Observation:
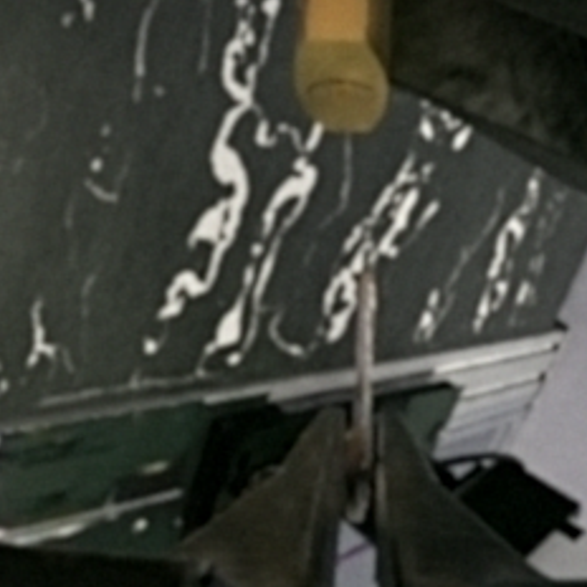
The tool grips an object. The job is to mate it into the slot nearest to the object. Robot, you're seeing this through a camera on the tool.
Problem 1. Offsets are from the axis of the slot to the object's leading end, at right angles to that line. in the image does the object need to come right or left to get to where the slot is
left

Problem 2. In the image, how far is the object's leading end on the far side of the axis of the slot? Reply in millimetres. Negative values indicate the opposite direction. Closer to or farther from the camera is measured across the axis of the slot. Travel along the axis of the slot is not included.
-2.2

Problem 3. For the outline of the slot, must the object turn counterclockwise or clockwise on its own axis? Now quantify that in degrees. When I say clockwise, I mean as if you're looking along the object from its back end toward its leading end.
Can't tell exactly from this view: probably between 30° clockwise and 7° counterclockwise. I'd look again from closer, or from another side.

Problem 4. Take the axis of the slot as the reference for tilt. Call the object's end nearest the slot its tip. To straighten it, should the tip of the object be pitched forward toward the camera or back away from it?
The tip should be pitched back away from the camera.

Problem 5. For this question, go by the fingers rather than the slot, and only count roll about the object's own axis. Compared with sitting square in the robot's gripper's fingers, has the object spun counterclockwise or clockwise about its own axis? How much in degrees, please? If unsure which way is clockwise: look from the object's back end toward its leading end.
Hard to tell from this view: somewhere between 0° and 38° counterclockwise. I'd look again from closer, or from another side.
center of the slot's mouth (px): (341, 93)
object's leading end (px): (367, 273)
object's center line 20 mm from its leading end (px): (362, 393)
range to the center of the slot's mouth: 15.0 cm
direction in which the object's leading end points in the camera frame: [0.04, -1.00, -0.08]
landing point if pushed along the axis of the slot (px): (376, 91)
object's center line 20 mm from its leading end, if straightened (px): (361, 394)
